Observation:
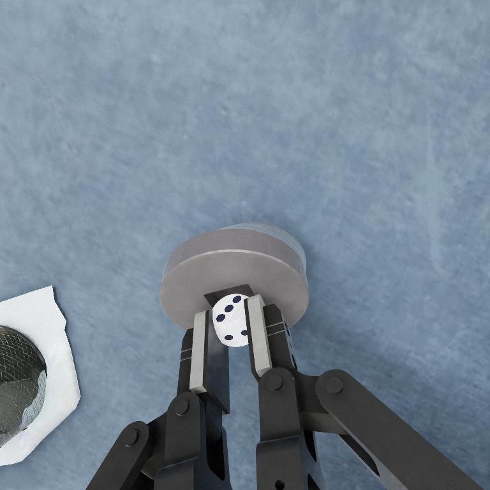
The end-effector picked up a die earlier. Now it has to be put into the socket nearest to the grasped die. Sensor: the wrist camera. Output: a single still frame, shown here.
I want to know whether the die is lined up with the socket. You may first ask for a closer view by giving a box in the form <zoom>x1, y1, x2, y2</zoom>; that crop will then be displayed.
<zoom>160, 230, 290, 360</zoom>
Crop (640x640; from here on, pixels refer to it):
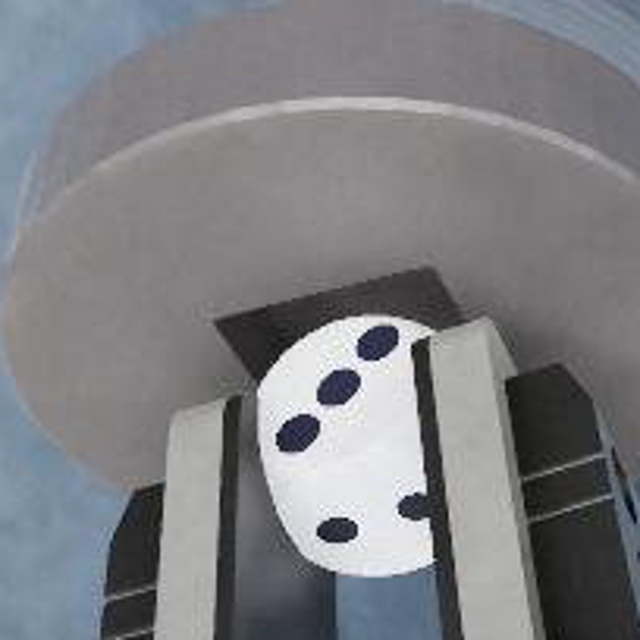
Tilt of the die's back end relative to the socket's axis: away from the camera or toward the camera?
Toward
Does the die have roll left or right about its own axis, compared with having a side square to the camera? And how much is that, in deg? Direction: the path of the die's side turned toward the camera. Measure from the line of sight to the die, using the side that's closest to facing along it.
21 degrees left
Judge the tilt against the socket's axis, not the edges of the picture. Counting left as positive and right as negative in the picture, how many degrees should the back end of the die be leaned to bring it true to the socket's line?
3°
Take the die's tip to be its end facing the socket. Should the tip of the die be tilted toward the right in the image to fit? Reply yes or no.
yes
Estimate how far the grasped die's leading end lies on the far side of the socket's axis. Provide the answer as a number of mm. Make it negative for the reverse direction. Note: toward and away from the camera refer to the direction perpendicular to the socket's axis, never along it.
-4.5
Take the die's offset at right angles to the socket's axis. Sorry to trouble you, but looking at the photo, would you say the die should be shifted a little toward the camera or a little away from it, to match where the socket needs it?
away
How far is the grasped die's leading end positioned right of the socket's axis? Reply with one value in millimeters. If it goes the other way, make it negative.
0.6
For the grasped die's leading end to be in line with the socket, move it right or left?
Left
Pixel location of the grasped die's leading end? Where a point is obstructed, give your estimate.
[371, 376]
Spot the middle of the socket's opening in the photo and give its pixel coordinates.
[365, 361]
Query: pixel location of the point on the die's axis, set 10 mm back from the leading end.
[374, 460]
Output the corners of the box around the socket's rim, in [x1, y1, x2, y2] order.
[209, 264, 513, 448]
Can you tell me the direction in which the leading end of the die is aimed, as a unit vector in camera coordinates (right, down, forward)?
[-0.05, -0.61, 0.79]
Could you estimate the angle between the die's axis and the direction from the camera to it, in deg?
47
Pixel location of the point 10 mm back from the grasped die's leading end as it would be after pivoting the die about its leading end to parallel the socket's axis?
[369, 467]
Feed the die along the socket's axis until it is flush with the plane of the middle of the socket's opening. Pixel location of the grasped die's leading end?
[372, 333]
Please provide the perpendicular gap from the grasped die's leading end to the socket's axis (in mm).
4.5
